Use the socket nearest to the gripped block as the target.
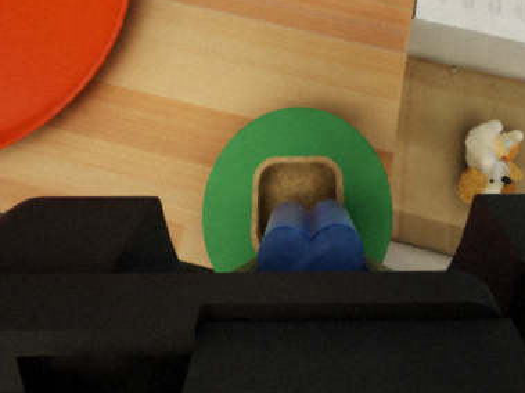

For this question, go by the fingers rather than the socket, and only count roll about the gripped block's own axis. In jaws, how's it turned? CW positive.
-2°
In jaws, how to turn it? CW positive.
+2°
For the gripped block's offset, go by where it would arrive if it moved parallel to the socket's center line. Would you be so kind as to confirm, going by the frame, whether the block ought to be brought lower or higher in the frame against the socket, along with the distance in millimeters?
Higher, 14.9 mm
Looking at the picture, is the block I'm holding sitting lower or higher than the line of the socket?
lower
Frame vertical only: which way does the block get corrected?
Toward the top
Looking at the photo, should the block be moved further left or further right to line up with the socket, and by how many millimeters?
Further left, 5.5 mm
